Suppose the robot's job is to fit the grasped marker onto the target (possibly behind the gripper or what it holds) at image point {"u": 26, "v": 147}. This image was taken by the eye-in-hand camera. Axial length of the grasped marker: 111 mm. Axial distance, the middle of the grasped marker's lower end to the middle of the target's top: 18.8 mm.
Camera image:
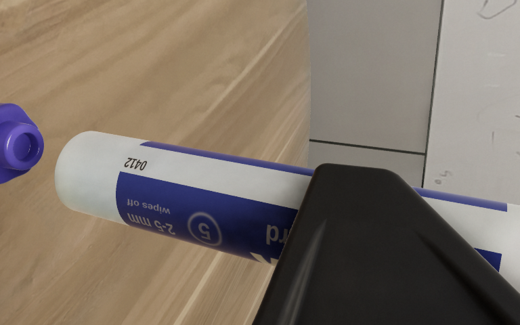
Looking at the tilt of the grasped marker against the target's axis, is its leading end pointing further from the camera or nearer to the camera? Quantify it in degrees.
further, 2°
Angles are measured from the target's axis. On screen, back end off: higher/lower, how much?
Lower, 2°
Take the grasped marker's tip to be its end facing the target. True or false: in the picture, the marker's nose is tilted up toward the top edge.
True
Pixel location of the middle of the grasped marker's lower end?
(87, 171)
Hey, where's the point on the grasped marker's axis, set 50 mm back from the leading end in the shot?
(302, 219)
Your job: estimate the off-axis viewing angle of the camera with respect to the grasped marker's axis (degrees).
46°
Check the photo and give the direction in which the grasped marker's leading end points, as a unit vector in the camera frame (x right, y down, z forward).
[-0.89, -0.16, 0.42]
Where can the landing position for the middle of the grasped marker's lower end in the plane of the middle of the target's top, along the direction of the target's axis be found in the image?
(24, 159)
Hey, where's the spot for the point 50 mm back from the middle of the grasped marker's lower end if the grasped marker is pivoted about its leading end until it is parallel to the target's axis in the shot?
(307, 211)
